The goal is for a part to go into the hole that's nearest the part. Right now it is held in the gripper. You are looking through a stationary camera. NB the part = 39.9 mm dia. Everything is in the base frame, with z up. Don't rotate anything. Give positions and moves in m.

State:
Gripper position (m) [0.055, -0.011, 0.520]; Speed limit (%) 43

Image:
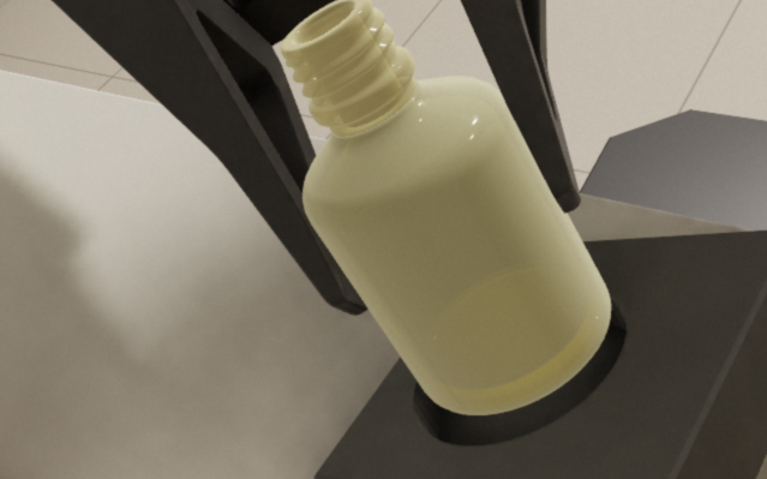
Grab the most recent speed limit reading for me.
43%
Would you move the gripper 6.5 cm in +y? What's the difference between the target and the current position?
[0.000, 0.065, 0.000]
